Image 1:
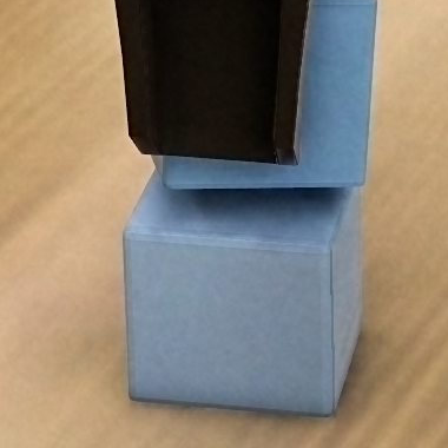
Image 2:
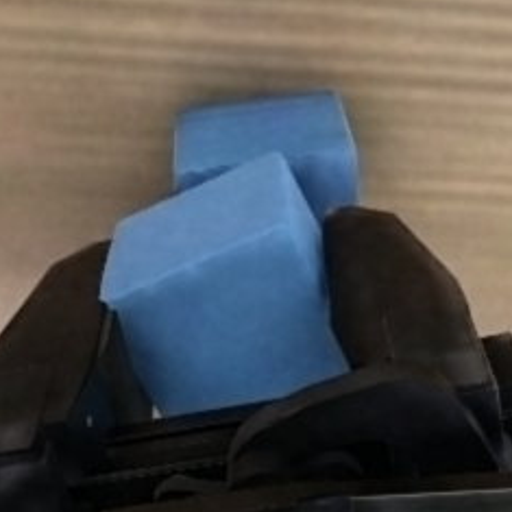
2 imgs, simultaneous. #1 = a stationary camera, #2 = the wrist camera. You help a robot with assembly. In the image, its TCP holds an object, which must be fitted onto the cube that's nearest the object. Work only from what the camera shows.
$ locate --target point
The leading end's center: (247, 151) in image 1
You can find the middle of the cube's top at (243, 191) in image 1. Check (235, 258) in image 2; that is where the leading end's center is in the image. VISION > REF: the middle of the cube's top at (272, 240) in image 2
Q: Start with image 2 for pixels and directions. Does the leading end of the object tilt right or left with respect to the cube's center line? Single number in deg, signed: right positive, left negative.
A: 4

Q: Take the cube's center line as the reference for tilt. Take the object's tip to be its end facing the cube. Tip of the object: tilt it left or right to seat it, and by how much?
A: Left by 4°

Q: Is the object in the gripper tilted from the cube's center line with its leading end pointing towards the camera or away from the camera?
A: Away

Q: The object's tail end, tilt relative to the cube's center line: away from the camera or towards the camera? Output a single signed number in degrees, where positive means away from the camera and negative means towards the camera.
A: -3

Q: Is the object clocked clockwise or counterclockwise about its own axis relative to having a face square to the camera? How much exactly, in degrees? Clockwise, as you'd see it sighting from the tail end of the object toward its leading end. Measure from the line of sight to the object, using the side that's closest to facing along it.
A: Counterclockwise, 29°

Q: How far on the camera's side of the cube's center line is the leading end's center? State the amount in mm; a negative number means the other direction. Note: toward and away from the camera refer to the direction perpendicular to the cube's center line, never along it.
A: -0.6

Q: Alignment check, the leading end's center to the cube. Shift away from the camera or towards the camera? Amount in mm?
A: Towards, 0.6 mm

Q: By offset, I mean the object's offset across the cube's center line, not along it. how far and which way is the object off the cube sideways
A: 6.5 mm left

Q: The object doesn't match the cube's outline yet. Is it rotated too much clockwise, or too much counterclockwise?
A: It's rotated too much counterclockwise.

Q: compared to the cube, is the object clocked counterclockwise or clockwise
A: counterclockwise

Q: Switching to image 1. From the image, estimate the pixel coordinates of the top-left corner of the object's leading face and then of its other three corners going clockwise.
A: (132, 116), (326, 115), (368, 187), (162, 189)

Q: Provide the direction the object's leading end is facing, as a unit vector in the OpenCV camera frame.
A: [-0.05, 0.95, 0.32]

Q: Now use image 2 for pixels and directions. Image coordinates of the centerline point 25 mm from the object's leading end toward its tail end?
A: (232, 339)

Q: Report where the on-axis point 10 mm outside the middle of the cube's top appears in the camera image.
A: (278, 270)

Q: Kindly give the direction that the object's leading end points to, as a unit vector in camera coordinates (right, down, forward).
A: [0.01, -0.36, 0.93]

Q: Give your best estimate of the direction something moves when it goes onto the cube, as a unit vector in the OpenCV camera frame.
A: [-0.05, -0.40, 0.91]

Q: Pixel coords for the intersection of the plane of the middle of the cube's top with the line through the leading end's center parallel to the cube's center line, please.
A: (234, 248)

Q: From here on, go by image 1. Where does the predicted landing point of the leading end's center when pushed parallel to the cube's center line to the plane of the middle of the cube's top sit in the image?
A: (247, 173)
